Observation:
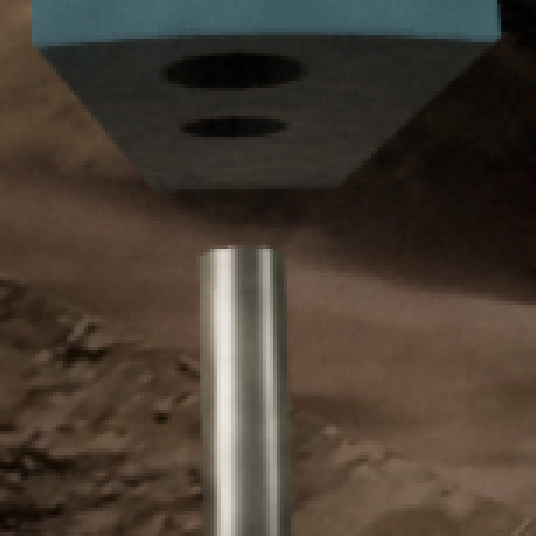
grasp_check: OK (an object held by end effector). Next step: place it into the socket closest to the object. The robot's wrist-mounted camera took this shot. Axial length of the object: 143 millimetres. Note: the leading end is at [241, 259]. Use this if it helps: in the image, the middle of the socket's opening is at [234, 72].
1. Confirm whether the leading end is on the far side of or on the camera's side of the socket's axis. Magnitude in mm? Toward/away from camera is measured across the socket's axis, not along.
camera's side, 0.3 mm
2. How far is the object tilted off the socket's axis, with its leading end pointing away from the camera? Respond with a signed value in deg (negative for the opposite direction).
14
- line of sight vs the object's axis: 74 degrees
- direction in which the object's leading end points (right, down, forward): [-0.02, -1.00, 0.01]
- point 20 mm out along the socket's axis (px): [240, 260]
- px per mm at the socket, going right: 9.7
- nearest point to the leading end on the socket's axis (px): [240, 259]
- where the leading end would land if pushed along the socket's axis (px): [236, 71]
